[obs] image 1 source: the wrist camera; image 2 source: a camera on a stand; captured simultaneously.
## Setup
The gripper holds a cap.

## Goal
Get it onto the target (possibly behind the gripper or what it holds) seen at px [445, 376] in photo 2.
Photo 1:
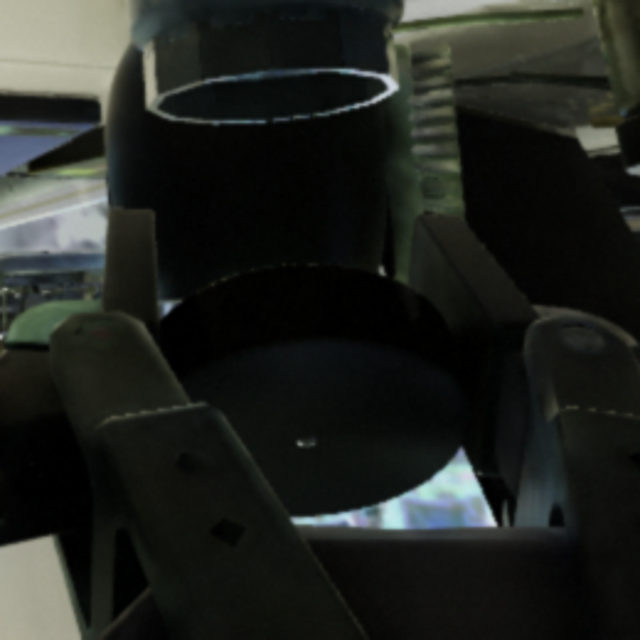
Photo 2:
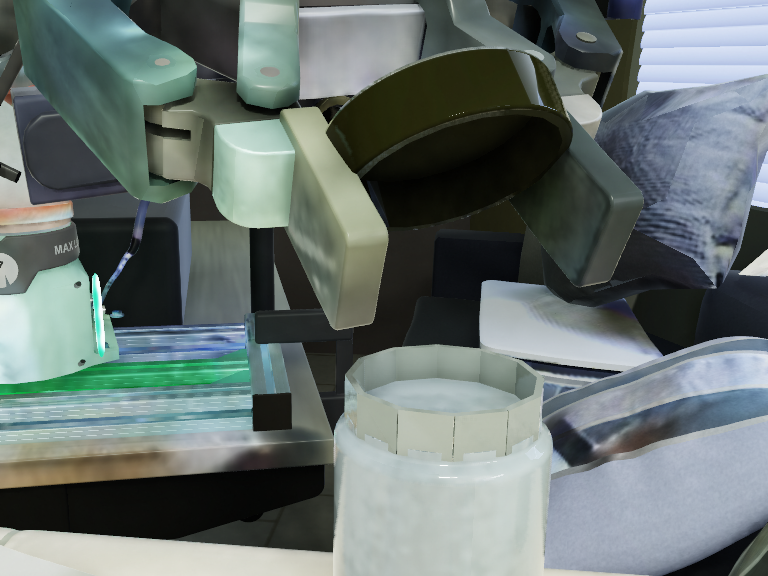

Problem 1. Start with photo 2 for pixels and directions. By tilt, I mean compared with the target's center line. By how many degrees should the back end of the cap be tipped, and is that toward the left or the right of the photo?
20°, toward the right.
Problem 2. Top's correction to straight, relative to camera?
32° toward the camera.
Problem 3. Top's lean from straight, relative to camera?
32° away from the camera.
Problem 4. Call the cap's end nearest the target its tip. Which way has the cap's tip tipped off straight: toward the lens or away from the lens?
Toward the lens, by 32°.
